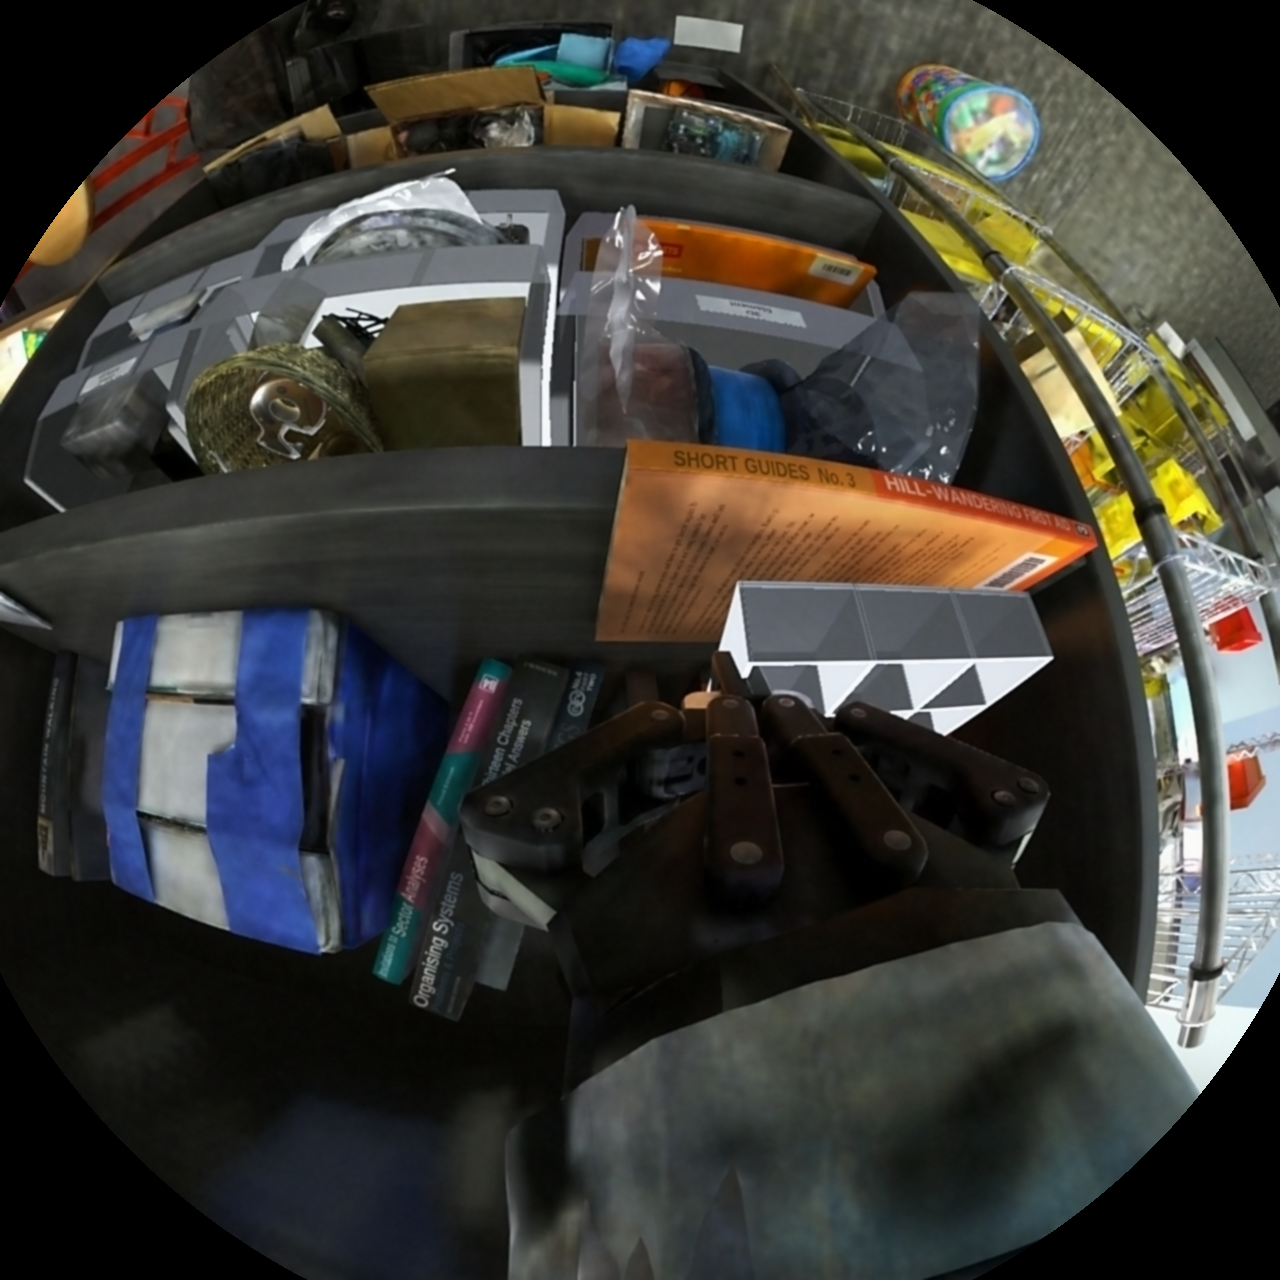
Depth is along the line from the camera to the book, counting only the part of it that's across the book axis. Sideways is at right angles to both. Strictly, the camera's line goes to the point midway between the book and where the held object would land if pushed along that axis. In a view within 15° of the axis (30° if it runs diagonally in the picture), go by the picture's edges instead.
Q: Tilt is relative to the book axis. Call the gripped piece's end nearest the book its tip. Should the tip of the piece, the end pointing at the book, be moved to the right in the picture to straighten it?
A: Yes
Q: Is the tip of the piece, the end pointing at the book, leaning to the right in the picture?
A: No
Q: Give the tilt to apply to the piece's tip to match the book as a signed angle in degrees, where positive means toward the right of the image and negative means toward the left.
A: +2°
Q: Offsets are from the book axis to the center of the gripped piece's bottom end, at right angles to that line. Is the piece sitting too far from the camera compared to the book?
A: No
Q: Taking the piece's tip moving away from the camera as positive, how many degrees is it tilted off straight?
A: 11°
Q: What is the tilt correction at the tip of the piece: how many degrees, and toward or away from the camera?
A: 11° toward the camera
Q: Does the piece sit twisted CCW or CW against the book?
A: It sits twisted 9° CCW.
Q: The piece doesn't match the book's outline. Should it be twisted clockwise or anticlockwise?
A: clockwise
